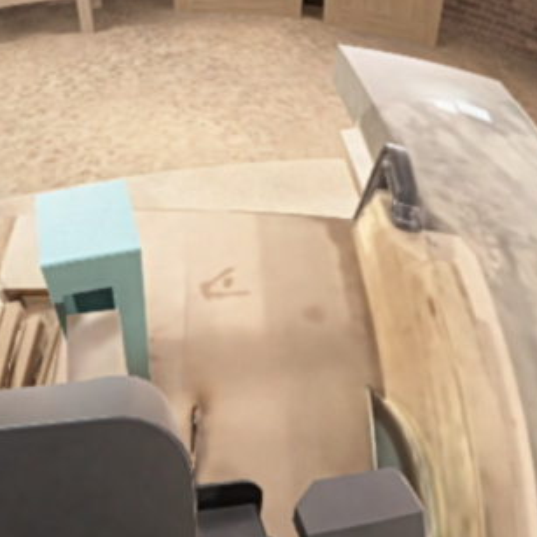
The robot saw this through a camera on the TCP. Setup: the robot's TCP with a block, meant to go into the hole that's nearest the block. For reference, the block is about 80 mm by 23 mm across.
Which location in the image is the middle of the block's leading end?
(103, 366)

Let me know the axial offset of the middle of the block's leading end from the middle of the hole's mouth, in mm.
22

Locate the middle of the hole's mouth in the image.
(98, 336)

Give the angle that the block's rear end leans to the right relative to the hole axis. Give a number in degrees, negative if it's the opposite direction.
-4

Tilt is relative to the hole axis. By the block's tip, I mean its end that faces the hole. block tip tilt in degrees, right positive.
4

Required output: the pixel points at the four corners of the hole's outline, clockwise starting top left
(62, 295), (112, 286), (125, 368), (87, 375)

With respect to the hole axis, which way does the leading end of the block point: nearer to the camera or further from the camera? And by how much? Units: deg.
9 degrees further

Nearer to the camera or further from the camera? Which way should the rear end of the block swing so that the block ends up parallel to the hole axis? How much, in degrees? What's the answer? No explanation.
9 degrees further

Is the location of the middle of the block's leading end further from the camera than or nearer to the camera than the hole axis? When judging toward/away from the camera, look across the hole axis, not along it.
Nearer

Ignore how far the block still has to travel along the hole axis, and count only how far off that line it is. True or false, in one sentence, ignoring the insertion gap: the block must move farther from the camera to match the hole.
True, it must move farther from the camera.

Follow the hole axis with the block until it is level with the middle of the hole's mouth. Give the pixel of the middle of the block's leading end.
(98, 331)
